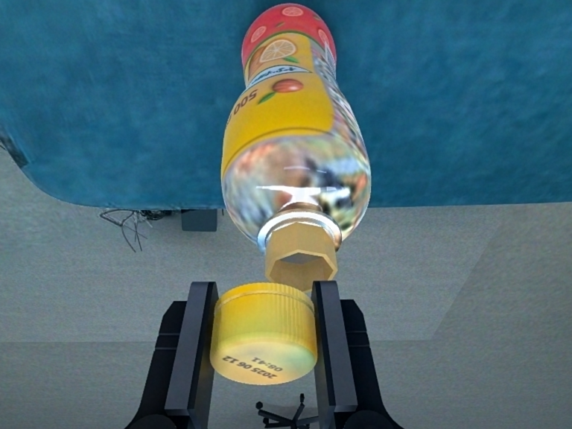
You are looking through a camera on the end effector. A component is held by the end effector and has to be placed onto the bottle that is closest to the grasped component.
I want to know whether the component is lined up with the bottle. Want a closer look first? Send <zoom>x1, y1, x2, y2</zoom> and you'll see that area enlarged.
<zoom>90, 150, 360, 420</zoom>
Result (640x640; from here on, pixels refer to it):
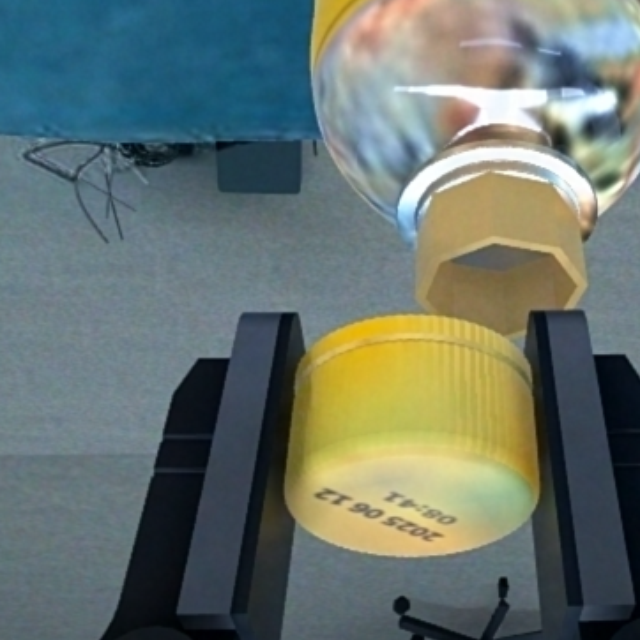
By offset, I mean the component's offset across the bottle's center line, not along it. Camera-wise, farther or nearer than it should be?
Nearer
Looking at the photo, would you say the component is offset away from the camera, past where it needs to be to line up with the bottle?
No
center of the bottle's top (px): (501, 292)
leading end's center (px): (414, 382)
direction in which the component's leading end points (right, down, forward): [-0.03, -0.69, 0.72]
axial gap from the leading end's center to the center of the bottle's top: 17.0 mm
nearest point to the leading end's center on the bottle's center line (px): (506, 394)
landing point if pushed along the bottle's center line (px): (418, 279)
